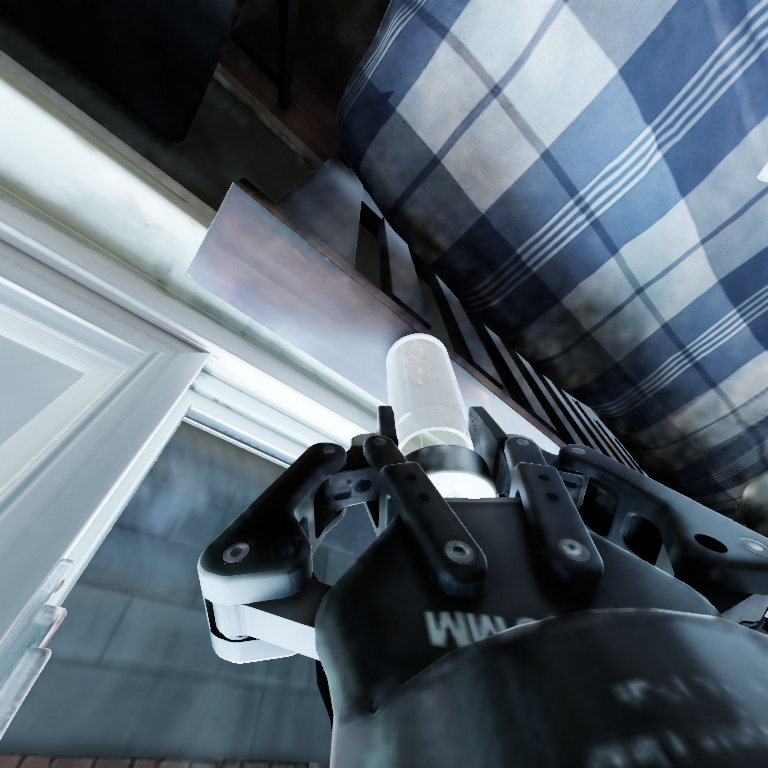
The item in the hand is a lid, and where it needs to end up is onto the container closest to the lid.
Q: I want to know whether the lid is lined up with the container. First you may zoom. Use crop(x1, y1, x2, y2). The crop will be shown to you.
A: crop(330, 350, 520, 540)
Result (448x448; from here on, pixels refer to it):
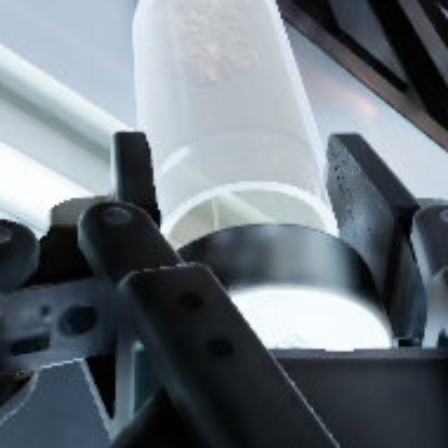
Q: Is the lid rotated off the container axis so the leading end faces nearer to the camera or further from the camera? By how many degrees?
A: further, 1.2 deg
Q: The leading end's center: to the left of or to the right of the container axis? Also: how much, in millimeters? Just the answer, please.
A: left, 0.3 mm
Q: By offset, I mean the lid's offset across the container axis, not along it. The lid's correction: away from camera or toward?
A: Away from the camera.
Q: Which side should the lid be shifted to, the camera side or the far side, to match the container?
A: The far side, 4.8 mm.
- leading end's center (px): [255, 302]
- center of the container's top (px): [246, 246]
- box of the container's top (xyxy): [156, 182, 337, 301]
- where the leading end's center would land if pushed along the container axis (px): [242, 231]
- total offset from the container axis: 4.8 mm
